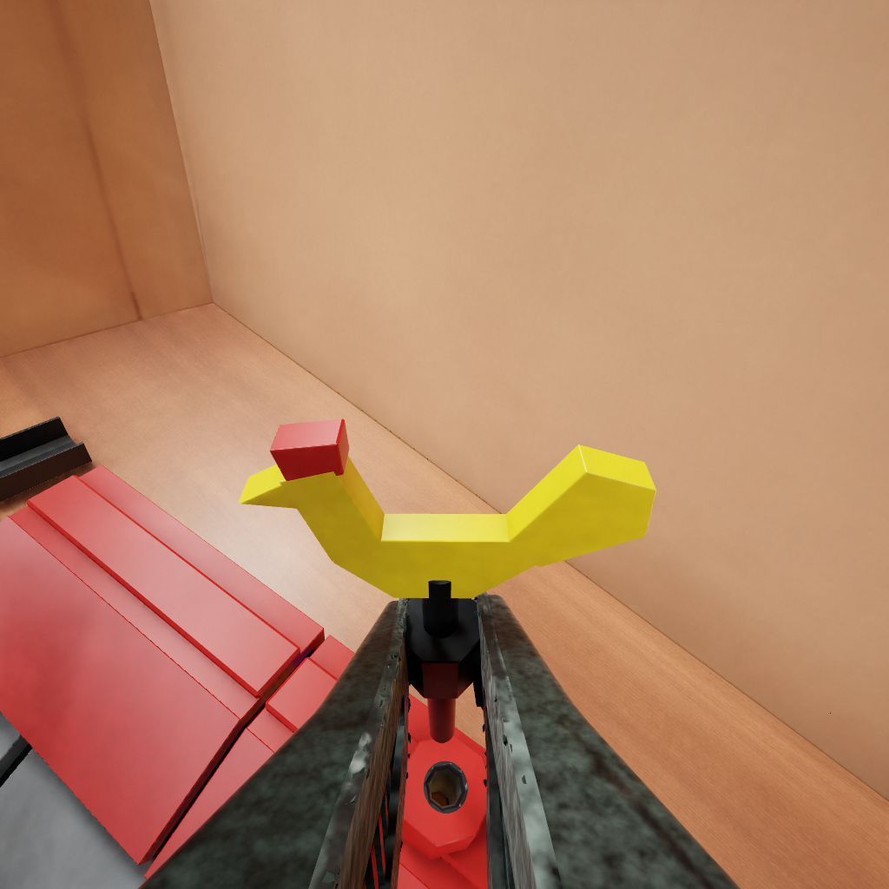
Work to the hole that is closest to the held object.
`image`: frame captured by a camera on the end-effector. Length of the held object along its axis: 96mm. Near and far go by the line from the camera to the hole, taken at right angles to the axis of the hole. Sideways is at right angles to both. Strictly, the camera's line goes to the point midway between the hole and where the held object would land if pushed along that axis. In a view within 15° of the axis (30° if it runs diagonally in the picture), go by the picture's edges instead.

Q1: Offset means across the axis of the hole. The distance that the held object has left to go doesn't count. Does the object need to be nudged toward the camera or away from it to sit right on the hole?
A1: Toward it
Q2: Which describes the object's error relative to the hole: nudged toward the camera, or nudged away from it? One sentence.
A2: It's nudged away from the camera.
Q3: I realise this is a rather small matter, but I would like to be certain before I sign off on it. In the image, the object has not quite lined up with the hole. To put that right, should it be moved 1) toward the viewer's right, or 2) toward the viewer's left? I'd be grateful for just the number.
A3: 1
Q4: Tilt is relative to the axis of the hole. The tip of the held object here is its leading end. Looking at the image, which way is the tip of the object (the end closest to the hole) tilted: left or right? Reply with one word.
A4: right
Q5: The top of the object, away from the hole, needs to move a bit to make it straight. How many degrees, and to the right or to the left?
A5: 7° to the right
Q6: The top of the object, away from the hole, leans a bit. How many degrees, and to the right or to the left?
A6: 7° to the left
